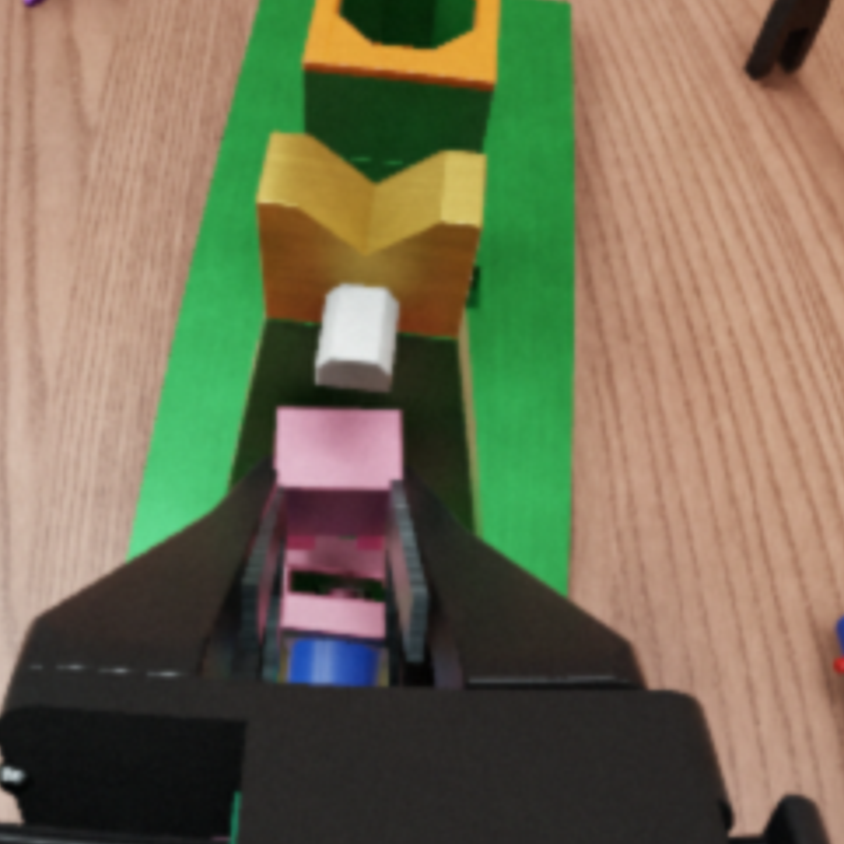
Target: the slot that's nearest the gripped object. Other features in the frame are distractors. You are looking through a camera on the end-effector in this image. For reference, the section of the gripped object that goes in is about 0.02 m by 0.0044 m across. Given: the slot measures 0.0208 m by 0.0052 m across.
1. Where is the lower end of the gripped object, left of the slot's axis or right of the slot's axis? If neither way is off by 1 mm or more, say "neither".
Left

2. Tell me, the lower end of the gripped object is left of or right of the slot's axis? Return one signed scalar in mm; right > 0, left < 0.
-1.5

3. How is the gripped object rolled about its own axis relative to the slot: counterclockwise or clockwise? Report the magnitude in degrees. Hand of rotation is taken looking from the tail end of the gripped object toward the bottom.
Counterclockwise, 6°

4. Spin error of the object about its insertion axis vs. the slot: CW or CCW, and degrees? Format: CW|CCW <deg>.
CCW 6

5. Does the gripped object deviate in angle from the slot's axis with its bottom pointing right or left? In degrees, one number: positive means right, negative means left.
0

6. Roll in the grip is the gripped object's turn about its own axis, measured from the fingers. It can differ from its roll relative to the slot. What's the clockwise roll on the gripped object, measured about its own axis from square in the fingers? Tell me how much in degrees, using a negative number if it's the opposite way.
-1

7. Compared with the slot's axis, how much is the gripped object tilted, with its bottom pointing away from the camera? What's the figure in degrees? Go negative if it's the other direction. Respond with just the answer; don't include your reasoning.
0

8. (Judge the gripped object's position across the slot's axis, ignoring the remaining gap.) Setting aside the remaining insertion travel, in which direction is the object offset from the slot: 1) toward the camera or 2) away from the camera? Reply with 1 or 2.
2

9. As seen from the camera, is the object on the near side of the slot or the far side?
far
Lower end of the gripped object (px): (335, 544)
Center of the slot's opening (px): (341, 584)
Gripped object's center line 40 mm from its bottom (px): (338, 460)
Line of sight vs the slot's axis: 18°
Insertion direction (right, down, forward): [-0.05, 0.43, 0.90]
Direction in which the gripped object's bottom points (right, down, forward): [-0.06, 0.43, 0.90]
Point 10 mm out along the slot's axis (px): (342, 569)
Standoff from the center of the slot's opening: 5.2 mm
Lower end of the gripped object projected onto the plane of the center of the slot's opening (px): (335, 552)
